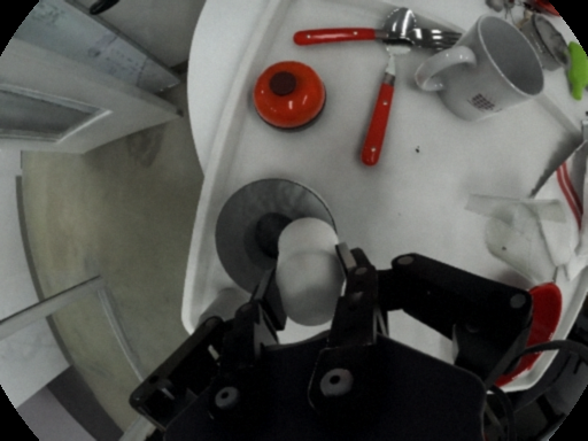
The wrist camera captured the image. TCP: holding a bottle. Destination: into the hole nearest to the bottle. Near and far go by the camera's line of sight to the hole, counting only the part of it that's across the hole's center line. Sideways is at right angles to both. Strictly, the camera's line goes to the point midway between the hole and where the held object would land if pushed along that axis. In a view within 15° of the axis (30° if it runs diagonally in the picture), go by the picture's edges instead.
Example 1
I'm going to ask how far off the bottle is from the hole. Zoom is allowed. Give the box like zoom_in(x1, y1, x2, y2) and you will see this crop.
zoom_in(220, 120, 460, 360)
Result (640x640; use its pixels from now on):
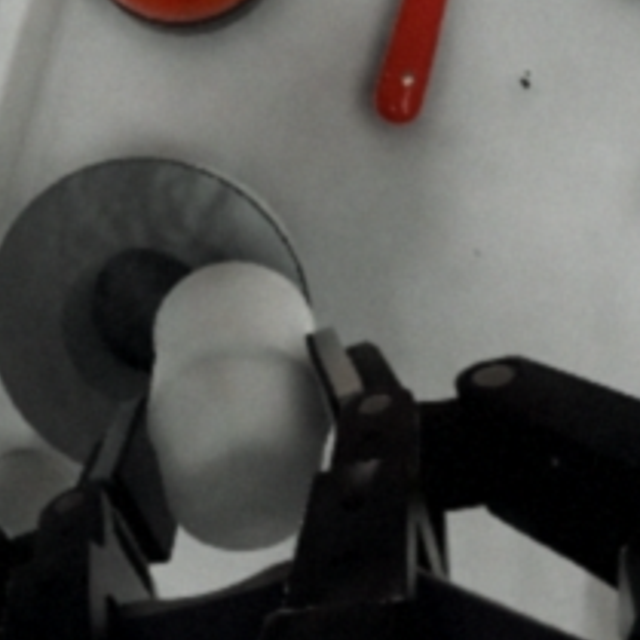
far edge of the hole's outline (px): (102, 395)
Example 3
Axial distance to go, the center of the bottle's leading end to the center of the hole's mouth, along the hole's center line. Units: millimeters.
Can't tell exactly at this size: roughly 0 to 13 mm. A closer look would help.
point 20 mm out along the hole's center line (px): (122, 348)
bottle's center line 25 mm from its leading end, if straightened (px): (227, 362)
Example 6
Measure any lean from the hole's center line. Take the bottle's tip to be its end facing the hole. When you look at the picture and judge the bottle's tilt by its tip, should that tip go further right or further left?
The tip should go further right.
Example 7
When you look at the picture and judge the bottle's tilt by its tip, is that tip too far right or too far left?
The tip is too far left.
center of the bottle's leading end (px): (234, 336)
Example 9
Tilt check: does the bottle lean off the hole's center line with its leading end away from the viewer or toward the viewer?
toward
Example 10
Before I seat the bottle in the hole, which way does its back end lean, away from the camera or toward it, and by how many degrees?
Away from the camera, by 7.0 degrees.
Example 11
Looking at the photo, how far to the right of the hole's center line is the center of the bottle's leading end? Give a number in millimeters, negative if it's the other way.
23.5
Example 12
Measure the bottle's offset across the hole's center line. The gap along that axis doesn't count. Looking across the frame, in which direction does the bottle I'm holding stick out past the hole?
To the right.
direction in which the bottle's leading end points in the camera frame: [0.03, -0.33, 0.94]
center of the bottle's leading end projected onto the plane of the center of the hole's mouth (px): (235, 331)
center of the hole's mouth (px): (139, 330)
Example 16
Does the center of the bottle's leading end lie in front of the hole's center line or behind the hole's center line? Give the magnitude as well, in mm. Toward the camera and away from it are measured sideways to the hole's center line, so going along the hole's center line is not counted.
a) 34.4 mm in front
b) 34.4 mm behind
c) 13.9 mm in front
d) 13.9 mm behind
c
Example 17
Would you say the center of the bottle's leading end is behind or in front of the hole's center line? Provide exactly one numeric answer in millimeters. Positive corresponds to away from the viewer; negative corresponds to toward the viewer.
-13.9
